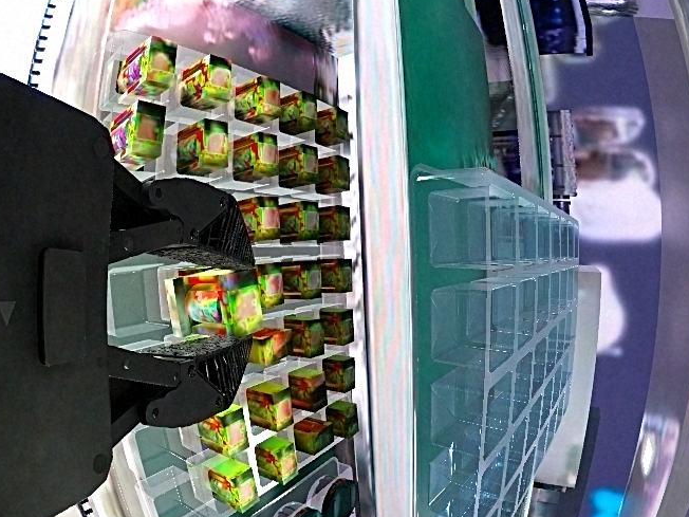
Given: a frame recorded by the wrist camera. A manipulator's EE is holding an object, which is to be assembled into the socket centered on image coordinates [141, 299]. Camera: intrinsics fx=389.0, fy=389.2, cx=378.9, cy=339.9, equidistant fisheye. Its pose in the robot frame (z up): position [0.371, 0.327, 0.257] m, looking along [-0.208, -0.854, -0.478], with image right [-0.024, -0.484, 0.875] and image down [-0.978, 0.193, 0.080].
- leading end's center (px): (189, 301)
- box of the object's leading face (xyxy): [163, 274, 212, 329]
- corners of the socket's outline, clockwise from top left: (108, 268), (167, 263), (172, 327), (116, 339)
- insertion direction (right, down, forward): [-0.87, -0.08, 0.48]
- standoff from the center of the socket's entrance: 21 mm
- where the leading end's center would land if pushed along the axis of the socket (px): (171, 301)

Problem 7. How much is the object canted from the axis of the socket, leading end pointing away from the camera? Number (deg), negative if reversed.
0

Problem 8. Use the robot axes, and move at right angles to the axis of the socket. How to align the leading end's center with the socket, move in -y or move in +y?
+y

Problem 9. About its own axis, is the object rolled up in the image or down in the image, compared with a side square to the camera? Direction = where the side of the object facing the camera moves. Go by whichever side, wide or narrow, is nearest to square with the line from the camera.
down

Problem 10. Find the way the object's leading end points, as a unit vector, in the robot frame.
[0.00, 0.00, -1.00]

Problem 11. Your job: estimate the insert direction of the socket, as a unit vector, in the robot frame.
[0.00, 0.00, -1.00]

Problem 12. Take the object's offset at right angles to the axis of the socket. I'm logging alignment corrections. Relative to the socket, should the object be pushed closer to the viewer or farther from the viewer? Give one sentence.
It should be pushed closer to the viewer.

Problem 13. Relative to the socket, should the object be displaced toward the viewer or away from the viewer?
Toward the viewer

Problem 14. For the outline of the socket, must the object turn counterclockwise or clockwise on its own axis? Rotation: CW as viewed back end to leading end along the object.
clockwise

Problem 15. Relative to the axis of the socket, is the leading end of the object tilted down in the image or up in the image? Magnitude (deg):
0°
